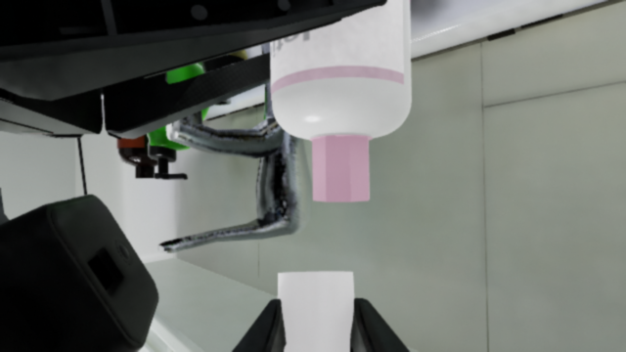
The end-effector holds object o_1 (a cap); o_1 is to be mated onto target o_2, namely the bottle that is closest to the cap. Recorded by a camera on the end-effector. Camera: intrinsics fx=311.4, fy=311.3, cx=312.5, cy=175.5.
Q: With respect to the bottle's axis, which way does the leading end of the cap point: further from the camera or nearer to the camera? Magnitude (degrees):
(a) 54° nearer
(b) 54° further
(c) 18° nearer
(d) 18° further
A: d

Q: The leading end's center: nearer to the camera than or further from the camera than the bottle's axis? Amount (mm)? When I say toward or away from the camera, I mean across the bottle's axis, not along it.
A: Can't tell exactly from this view: probably between 13.0 mm nearer and 4.0 mm further. I'd look again from closer, or from another side.
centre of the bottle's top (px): (341, 200)
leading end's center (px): (315, 272)
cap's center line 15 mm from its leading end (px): (316, 324)
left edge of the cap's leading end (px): (278, 273)
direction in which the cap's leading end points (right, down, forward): [-0.02, -0.95, 0.32]
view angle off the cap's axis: 88°
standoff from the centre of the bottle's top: 22.9 mm
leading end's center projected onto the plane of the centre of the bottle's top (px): (314, 200)
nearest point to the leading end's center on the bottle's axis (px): (343, 272)
